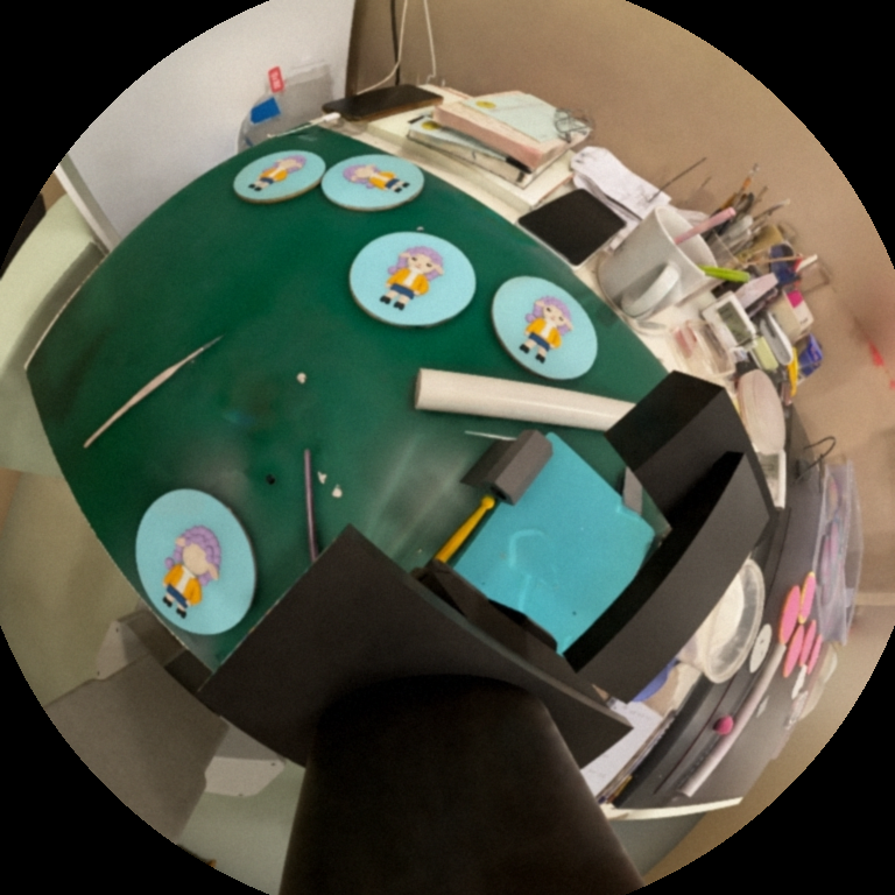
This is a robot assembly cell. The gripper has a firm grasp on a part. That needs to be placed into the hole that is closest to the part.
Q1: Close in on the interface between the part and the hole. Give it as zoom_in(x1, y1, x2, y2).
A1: zoom_in(400, 450, 520, 570)
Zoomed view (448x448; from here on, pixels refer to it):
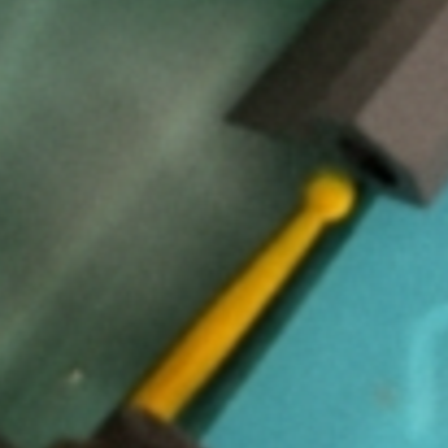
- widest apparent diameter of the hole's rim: 76 px
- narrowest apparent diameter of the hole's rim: 22 px
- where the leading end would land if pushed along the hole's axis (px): (364, 147)
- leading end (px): (343, 173)
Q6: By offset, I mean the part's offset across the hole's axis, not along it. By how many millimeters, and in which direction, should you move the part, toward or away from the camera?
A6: 4.5 mm away from the camera
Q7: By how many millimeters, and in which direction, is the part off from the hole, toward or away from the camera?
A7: 4.5 mm toward the camera
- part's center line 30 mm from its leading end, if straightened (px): (203, 339)
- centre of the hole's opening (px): (368, 162)
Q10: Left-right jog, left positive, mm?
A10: -1.7 mm
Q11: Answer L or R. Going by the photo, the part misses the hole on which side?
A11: L
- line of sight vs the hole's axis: 74°
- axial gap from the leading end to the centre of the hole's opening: 4.8 mm
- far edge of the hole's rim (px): (361, 170)
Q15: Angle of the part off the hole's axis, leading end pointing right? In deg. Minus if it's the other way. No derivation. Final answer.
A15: 0
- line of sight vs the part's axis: 76°
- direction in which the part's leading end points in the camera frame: [0.64, -0.72, 0.27]
